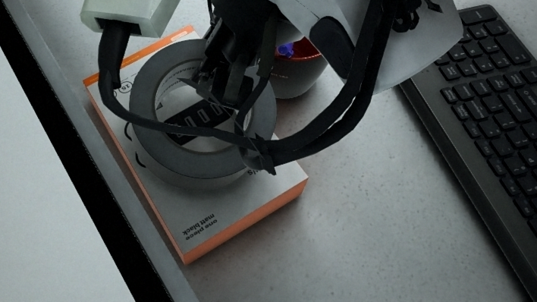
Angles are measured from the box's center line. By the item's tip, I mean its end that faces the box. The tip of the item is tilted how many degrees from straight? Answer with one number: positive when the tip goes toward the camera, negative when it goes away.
-8°

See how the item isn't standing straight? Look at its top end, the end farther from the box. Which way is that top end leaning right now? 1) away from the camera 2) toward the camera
2

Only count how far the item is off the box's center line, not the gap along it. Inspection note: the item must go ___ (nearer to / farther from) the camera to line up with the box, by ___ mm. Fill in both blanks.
Farther from, 7.2 mm

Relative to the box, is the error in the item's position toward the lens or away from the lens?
Toward the lens

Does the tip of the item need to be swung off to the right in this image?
Yes.

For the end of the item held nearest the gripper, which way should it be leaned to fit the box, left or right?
left

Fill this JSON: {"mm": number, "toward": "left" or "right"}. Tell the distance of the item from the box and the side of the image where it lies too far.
{"mm": 8.1, "toward": "right"}
